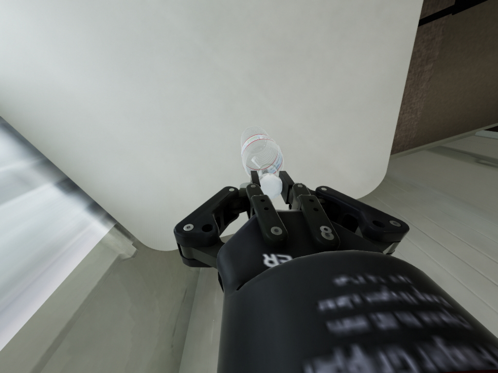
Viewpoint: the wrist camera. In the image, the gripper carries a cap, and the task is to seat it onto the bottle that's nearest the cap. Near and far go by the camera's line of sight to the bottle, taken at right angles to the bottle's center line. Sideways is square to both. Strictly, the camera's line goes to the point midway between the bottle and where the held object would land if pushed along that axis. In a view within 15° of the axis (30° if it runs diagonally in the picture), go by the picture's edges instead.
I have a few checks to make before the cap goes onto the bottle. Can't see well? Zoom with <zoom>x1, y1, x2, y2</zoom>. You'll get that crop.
<zoom>230, 120, 330, 220</zoom>
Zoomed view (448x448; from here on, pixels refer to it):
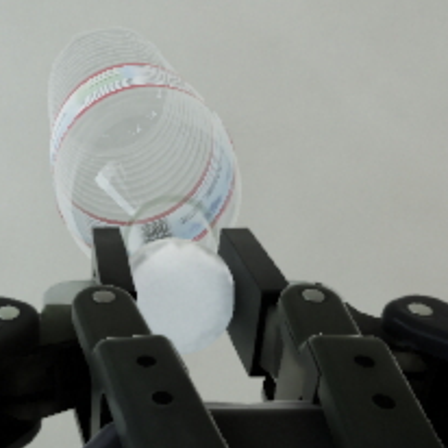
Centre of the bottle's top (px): [176, 257]
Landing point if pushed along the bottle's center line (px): [159, 262]
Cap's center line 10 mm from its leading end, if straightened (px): [178, 316]
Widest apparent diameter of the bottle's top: 84 px
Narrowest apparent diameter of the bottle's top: 70 px
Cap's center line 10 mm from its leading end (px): [178, 297]
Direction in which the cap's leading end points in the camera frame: [-0.06, -0.08, 0.99]
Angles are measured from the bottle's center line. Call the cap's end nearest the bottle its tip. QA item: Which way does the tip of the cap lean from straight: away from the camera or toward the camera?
The tip leans 25° away from the camera.
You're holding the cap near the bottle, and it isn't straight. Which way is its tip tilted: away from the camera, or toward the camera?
away
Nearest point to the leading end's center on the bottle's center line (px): [189, 288]
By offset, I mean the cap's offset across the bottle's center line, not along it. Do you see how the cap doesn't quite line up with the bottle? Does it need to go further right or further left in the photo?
It needs to go further right.
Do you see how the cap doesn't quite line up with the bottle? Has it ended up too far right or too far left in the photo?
It's ended up too far left.
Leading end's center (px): [170, 294]
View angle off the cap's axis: 12°
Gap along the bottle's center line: 17.0 mm
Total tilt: 27°
